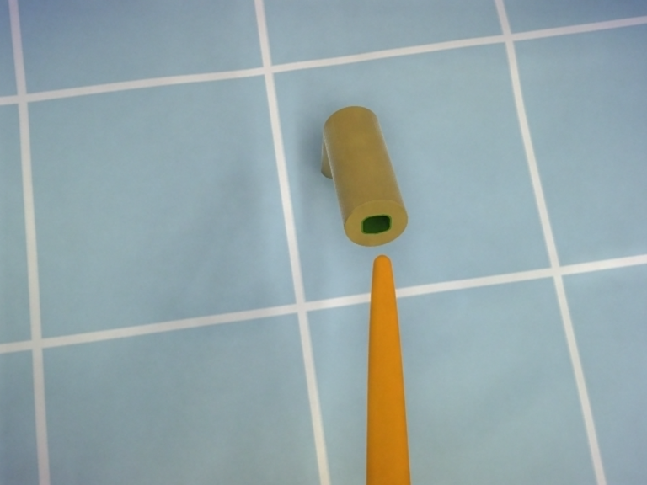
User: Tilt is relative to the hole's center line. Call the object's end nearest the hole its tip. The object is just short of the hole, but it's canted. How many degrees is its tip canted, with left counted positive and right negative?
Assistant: -11°
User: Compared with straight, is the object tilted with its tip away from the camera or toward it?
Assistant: It's tilted with its tip toward the camera.
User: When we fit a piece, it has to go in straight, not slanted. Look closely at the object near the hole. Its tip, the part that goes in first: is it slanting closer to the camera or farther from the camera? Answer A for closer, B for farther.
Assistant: A
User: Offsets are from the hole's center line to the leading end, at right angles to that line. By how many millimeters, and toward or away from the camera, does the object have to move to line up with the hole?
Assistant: 2.7 mm away from the camera.
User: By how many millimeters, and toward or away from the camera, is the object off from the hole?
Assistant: 2.7 mm toward the camera.
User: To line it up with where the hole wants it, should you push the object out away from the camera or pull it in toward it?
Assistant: Push out
